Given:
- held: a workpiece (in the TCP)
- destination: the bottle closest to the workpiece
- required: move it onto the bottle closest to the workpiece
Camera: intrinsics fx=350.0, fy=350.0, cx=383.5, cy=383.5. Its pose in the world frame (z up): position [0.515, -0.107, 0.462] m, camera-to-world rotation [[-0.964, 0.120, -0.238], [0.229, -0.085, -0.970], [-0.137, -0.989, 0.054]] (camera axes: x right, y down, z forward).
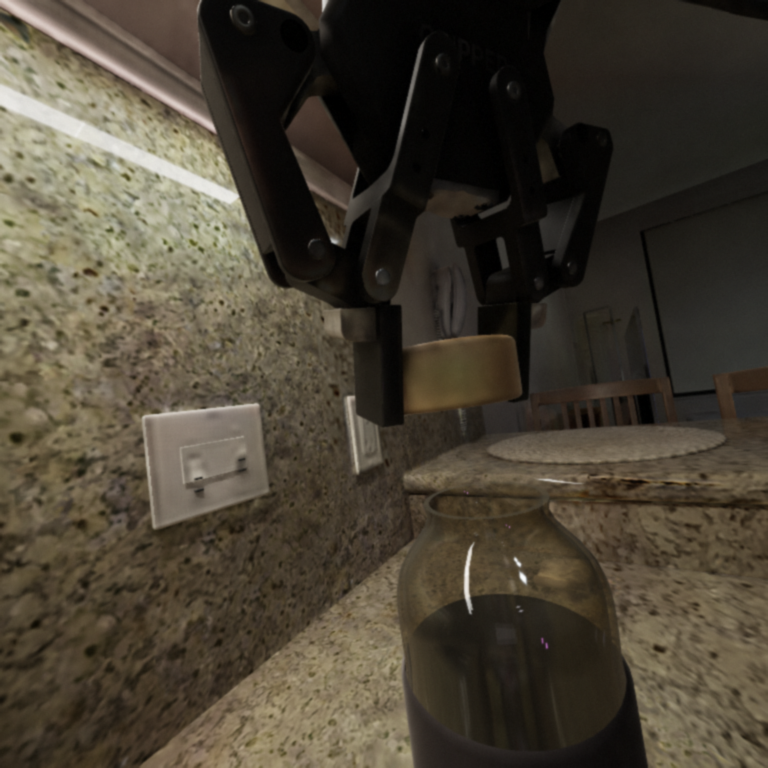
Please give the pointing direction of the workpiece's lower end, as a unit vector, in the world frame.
[0.00, -0.03, -1.00]
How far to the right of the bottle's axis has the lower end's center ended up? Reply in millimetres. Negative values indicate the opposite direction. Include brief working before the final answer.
Lower end at [449, 406], bottle at [483, 497]
Gap along the axis ≈ 31.8 mm
Pushed straight on, it lands at [462, 494]
Its miss has a component of 20.1 px to the left
Scale that way ≈ 2.94 px/mm
Offset = 20.1 / 2.94 = 6.8 mm
So: -6.8
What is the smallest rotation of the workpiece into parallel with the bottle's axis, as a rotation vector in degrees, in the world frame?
[2, 0, 0]
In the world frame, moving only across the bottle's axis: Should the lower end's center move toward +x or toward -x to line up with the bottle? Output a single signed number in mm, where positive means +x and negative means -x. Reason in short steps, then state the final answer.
Move to the right ≈ 6.8 mm, along [-0.90, 0.43, 0.00]
Move away from the viewer ≈ -5.3 mm, along [-0.43, -0.90, 0.00]
x: 6.8 × -0.9 + -5.3 × -0.43 = -3.8 mm
So: -3.8
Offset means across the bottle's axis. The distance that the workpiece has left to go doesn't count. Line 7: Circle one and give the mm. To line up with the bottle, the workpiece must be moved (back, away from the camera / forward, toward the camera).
Forward, toward the camera, 5.3 mm
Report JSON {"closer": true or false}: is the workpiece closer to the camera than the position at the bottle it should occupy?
{"closer": false}
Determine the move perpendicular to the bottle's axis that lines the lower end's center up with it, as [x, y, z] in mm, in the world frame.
[-3.9, 7.7, 0.0]
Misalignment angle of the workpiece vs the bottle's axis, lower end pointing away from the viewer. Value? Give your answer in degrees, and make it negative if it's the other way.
1
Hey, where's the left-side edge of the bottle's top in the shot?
[422, 502]
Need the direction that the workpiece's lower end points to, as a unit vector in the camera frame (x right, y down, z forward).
[0.13, 0.99, -0.03]
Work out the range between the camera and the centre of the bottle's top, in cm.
12.9 cm
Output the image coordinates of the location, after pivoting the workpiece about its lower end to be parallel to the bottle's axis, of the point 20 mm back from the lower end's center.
[441, 351]
